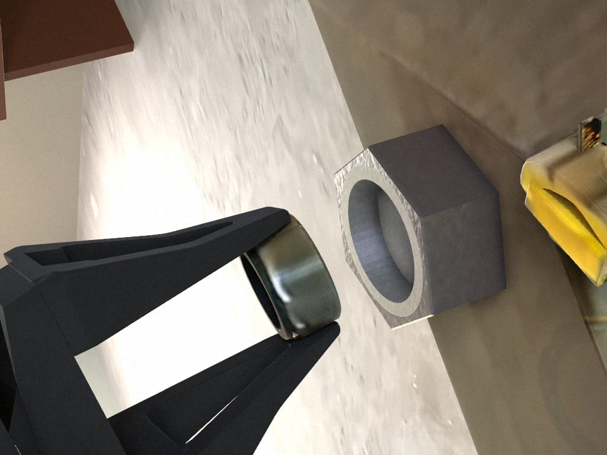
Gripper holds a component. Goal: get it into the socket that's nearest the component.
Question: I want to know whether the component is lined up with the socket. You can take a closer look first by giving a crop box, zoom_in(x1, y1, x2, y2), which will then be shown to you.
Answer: zoom_in(200, 120, 450, 370)
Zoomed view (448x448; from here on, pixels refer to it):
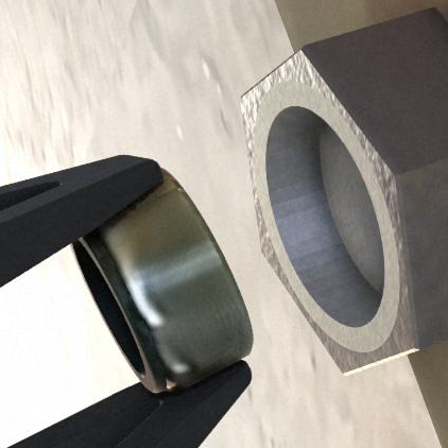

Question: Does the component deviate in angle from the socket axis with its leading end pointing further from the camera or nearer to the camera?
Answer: nearer
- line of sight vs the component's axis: 80 degrees
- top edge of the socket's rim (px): (285, 107)

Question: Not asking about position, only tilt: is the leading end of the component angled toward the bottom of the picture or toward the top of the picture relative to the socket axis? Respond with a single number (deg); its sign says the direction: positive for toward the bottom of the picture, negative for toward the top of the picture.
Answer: -9
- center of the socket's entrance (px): (322, 217)
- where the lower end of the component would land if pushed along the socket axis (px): (297, 226)
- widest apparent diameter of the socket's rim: 231 px
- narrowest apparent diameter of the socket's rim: 98 px

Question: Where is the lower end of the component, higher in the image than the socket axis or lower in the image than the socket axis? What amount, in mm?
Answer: 0.1 mm lower

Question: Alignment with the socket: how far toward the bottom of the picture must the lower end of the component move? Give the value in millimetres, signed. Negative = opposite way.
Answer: -0.1
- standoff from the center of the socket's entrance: 17.8 mm
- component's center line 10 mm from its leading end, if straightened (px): (150, 275)
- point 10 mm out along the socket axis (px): (269, 235)
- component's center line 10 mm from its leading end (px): (150, 285)
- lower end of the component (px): (204, 257)

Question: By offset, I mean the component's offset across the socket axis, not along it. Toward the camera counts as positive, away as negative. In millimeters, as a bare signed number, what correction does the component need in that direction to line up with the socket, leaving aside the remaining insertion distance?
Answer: 10.8

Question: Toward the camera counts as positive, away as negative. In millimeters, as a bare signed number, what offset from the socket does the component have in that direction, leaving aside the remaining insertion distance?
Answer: -10.8
